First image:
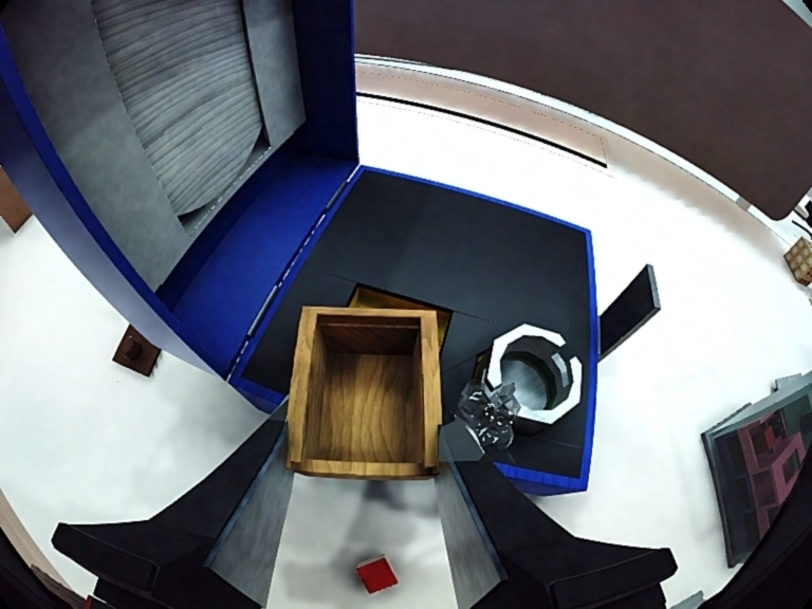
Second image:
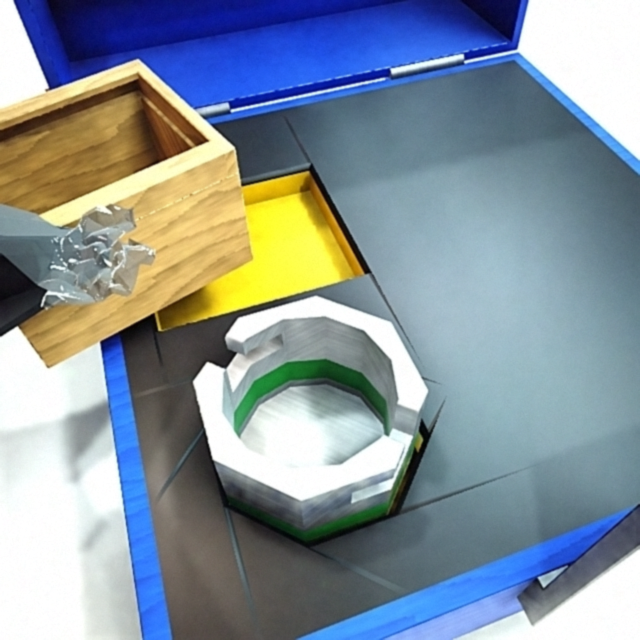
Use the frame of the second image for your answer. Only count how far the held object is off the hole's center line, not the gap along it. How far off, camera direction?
3 mm too close to the camera.
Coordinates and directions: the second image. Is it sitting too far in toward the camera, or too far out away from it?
Too far in toward the camera
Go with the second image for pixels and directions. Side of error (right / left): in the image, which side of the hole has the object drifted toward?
Left
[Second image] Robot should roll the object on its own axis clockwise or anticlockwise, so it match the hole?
clockwise
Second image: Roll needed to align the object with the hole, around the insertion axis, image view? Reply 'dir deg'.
cw 17.2
